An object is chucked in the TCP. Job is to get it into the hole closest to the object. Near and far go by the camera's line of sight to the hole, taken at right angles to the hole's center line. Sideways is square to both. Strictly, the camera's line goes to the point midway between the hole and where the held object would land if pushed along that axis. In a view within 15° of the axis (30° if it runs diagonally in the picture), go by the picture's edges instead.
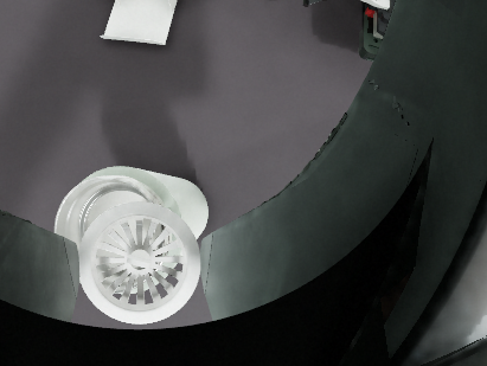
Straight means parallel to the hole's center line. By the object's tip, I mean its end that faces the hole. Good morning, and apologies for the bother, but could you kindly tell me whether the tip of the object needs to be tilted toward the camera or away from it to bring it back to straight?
Toward

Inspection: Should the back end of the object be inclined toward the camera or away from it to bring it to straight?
The back end should be inclined 16° away from the camera.

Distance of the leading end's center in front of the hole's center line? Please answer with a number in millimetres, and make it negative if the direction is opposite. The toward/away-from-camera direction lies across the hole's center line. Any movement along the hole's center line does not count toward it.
11

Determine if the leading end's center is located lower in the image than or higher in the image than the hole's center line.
Lower

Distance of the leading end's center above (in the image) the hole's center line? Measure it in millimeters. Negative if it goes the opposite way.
-15

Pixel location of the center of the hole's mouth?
(105, 236)

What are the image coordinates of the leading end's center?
(139, 259)

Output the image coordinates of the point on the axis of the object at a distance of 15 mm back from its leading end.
(138, 263)

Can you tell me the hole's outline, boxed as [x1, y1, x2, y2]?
[56, 178, 161, 290]

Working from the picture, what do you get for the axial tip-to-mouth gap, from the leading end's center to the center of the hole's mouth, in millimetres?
7 mm

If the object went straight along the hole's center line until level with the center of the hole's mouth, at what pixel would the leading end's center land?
(144, 256)

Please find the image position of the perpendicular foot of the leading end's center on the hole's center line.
(99, 238)
